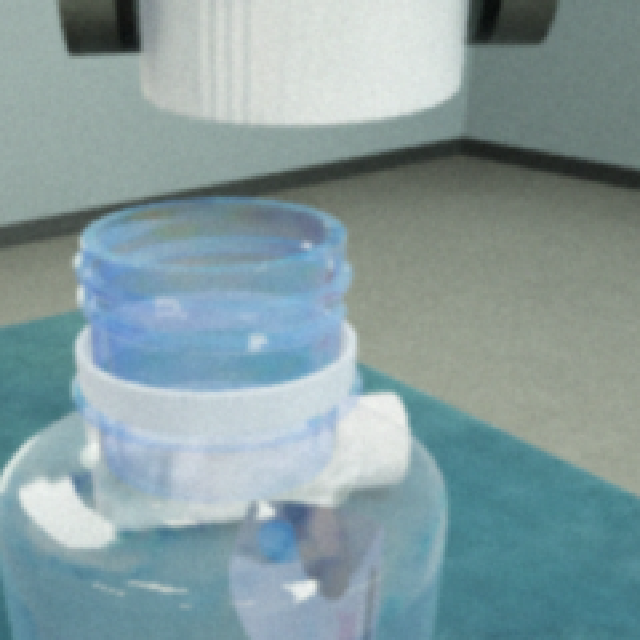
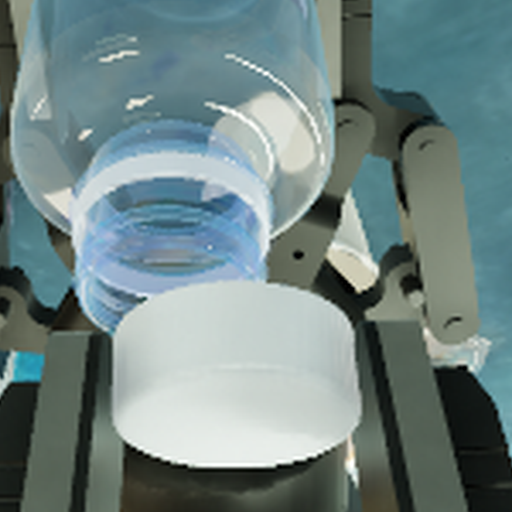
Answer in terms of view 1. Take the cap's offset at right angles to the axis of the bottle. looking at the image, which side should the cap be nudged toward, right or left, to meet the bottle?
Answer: left
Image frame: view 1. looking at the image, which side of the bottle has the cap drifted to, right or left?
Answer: right
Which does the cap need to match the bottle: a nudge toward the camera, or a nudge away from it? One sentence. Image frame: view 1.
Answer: It needs a nudge toward the camera.
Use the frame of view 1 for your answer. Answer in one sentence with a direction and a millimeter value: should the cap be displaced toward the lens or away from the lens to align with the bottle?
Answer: It should be displaced 6.6 mm toward the lens.
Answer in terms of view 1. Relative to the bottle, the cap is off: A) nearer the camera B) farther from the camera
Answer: B
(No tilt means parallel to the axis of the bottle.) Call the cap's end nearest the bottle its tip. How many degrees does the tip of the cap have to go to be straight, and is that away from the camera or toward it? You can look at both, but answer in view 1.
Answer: 5°, toward the camera
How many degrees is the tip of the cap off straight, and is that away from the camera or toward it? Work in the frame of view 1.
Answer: 5°, away from the camera
